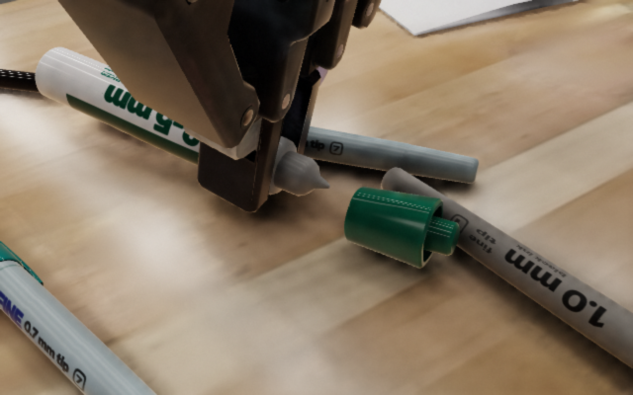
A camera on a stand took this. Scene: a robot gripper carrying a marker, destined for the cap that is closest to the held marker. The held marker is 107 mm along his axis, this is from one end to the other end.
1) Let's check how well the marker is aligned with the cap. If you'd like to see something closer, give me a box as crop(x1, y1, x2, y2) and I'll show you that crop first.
crop(230, 140, 400, 310)
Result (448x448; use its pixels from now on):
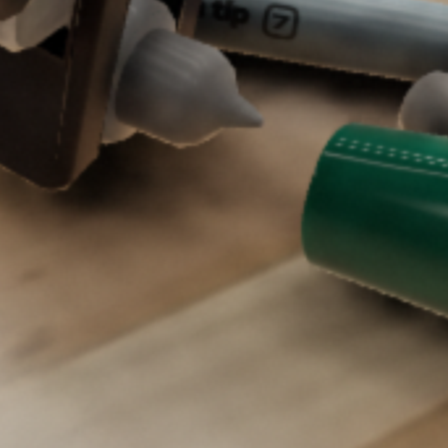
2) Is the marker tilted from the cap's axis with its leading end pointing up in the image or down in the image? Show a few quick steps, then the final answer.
Leading end at (262, 123)
10 mm back along its center line: (184, 90)
If it were straight, that would be at (182, 101)
The difference has a component of 10.7 px up in the image
At about 8.86 px/mm, that's 10.7 / 8.86 = 1.2 mm
Its tail end leans asin(1.2 / 10) = 7° that way, so its leading end points down in the image
Answer: Down
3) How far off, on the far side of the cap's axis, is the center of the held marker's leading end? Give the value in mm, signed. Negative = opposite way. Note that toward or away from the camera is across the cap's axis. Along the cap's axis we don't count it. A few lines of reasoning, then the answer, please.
Leading end at (262, 123), cap at (331, 193)
Gap along the axis ≈ 11.8 mm
Pushed straight in, it lands at (361, 150)
Its miss has a component of 16.7 px farther from the camera
Scale that way ≈ 2.87 px/mm
Offset = 16.7 / 2.87 = 5.8 mm
Answer: 5.8
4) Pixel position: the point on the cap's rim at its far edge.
(351, 197)
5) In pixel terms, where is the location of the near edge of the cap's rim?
(310, 188)
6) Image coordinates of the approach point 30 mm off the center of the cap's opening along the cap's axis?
(84, 121)
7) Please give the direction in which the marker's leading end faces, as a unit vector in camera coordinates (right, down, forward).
[0.87, 0.38, -0.31]
